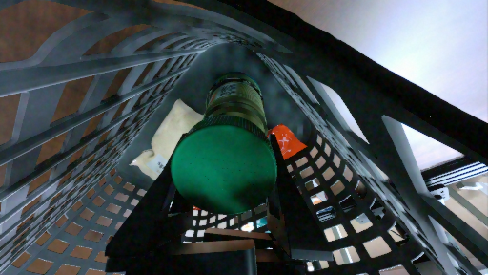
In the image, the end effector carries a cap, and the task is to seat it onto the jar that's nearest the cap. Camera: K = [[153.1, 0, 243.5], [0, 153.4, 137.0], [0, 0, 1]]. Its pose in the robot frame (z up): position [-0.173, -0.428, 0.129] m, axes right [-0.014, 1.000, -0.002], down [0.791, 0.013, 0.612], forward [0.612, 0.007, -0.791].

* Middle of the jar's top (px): (233, 140)
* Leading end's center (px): (227, 159)
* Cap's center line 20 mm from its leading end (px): (223, 176)
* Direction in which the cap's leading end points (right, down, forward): [0.00, -0.37, 0.93]
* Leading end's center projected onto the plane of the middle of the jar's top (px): (230, 133)
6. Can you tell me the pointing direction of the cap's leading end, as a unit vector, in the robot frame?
[0.28, 0.01, -0.96]
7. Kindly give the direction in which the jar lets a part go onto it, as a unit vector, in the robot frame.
[0.00, 0.00, -1.00]
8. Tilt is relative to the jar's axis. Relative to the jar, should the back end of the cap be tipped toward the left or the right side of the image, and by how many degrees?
Toward the right side, 2 degrees
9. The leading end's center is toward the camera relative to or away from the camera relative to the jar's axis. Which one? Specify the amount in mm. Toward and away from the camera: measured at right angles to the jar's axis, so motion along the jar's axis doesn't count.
Toward, 7 mm
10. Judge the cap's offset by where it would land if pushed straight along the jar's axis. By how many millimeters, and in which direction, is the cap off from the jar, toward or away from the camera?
7 mm toward the camera
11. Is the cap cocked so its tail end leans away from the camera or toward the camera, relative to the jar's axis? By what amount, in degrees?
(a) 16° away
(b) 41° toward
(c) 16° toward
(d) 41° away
c
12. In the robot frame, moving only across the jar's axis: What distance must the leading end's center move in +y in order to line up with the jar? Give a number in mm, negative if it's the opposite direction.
3
